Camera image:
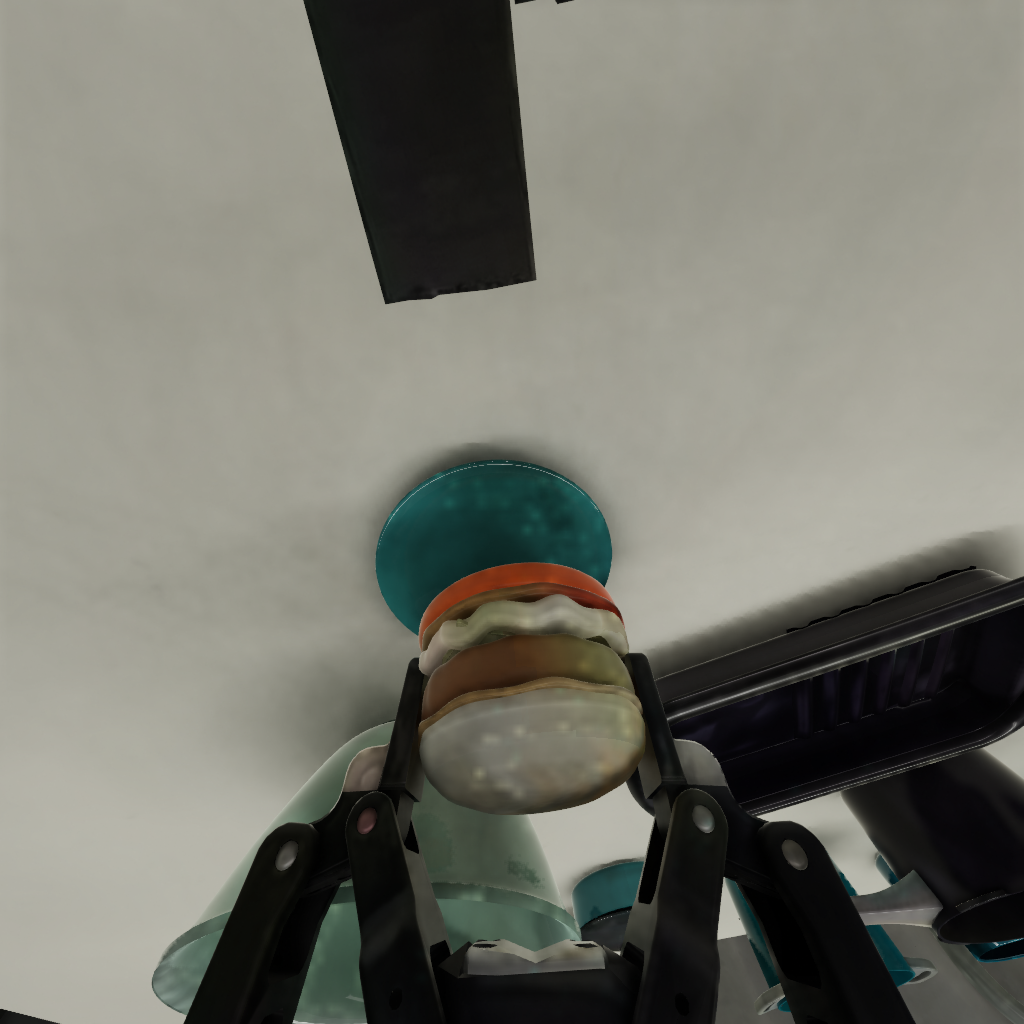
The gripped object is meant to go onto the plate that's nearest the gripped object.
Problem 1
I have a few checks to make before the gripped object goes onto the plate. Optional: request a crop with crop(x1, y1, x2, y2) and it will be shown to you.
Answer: crop(240, 390, 750, 900)
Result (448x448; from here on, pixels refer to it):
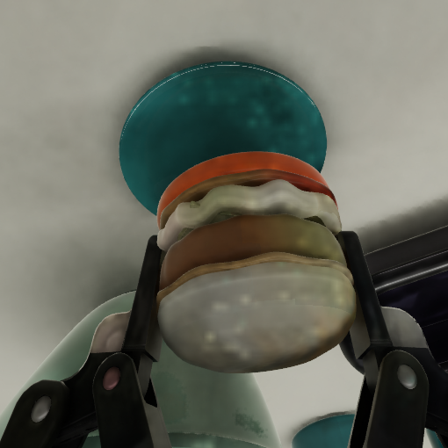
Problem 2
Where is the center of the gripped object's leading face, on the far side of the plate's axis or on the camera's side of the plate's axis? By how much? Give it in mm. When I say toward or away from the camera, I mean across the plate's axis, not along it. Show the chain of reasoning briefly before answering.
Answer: Leading end at (243, 202), plate at (225, 161)
Gap along the axis ≈ 15.9 mm
Pushed straight on, it lands at (240, 179)
Its miss has a component of 19.8 px away from the camera
Scale that way ≈ 1.58 px/mm
Offset = 19.8 / 1.58 = 12.5 mm
Answer: 12.5 mm to the far side
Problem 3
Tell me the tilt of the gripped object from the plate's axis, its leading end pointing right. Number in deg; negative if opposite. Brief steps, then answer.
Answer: Leading end at (243, 202)
50 mm back along its center line: (260, 332)
If it were straight, that would be at (259, 316)
The difference has a component of 0.3 px right
At about 3.02 px/mm, that's 0.3 / 3.02 = 0.1 mm
Its back end leans asin(0.1 / 50) = 0° that way
Answer: 0
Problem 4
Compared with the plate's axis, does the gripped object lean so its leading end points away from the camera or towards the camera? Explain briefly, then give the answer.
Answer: If it were straight, the gripped object would be seen about 44° from end-on
It's seen about 59° from end-on
Its back end leans 59 - 44 = 15° away from the camera, so its leading end points towards the camera
Answer: Towards
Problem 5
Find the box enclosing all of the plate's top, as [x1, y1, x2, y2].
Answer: [118, 63, 325, 234]
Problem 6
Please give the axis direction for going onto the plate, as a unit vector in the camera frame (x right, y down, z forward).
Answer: [-0.08, -0.44, 0.89]
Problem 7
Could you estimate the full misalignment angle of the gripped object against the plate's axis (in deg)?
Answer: 14
